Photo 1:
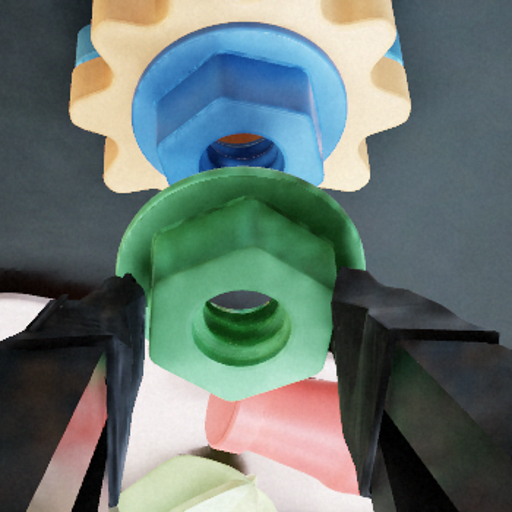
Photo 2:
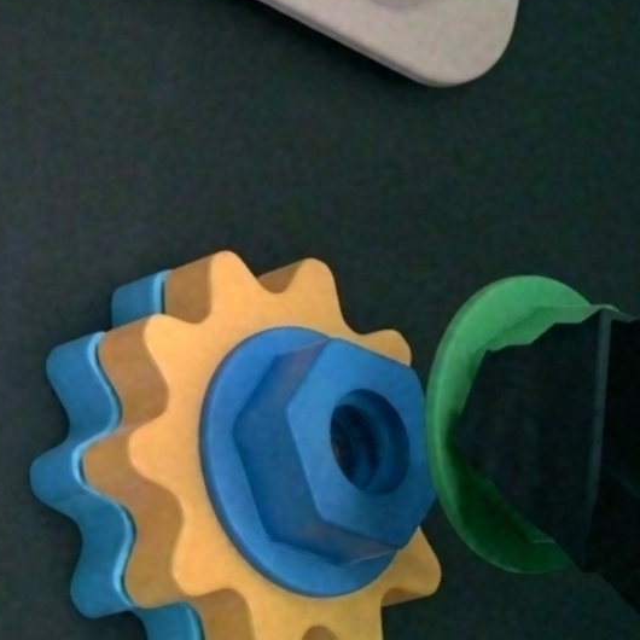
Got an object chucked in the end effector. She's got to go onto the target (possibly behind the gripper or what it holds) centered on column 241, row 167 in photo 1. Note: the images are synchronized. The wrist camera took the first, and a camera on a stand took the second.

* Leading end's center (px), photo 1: (239, 271)
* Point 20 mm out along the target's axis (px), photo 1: (245, 265)
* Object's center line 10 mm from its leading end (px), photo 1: (240, 317)
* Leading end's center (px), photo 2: (523, 424)
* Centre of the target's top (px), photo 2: (371, 442)
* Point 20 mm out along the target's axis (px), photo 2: (491, 407)
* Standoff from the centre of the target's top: 23.6 mm
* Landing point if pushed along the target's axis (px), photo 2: (381, 464)
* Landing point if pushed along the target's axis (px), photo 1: (235, 153)

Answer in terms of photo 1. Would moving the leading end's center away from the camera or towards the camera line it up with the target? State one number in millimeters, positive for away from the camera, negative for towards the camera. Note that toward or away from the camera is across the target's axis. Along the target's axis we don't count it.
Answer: 2.7

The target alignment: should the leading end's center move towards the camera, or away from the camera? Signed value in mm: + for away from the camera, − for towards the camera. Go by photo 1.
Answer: 2.7

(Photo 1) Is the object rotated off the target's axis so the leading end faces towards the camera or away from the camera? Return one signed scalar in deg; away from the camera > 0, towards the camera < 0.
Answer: 11

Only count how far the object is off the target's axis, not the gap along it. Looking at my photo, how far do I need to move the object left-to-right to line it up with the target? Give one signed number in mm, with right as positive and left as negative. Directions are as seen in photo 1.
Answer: +0.9 mm

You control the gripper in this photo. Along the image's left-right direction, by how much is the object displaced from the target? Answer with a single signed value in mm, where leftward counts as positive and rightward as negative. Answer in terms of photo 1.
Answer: +0.9 mm

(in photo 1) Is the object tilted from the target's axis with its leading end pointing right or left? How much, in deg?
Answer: 0 degrees
